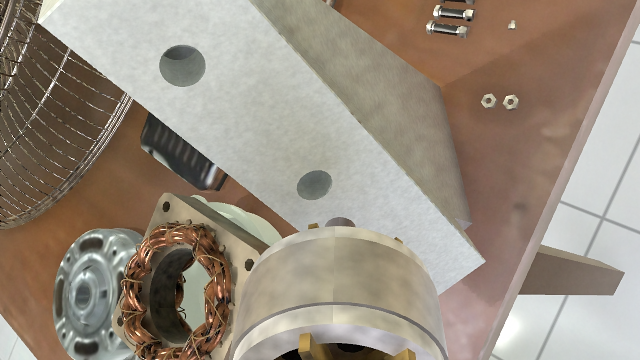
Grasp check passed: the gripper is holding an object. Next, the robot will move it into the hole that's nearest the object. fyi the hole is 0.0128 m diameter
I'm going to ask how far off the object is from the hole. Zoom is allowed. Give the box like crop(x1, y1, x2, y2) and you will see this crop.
crop(260, 140, 460, 340)
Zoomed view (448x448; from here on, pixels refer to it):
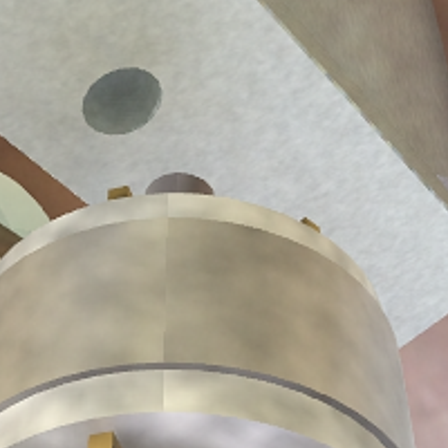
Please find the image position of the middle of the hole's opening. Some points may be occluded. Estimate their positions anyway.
(122, 102)
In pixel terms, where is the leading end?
(179, 199)
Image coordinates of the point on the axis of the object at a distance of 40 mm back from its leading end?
(176, 435)
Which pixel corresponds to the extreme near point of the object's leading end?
(168, 173)
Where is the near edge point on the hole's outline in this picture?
(108, 72)
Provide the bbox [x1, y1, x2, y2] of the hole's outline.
[81, 67, 162, 135]
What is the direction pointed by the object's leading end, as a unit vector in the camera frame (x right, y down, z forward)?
[0.04, -0.60, 0.80]
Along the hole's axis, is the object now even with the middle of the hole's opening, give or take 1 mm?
no
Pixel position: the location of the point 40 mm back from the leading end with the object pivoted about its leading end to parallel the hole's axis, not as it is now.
(284, 424)
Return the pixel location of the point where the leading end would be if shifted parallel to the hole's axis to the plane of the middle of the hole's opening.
(126, 87)
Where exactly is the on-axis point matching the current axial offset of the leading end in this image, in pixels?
(174, 215)
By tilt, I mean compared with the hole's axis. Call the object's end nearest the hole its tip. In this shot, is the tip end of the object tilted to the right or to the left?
It's tilted to the right.
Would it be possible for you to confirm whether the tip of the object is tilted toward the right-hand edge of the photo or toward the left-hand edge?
It is tilted toward the right-hand edge.
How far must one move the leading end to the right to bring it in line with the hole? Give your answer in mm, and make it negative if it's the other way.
-1.5
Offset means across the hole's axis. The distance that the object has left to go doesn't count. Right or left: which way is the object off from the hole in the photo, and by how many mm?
Right, 1.5 mm
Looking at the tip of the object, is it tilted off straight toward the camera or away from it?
Away
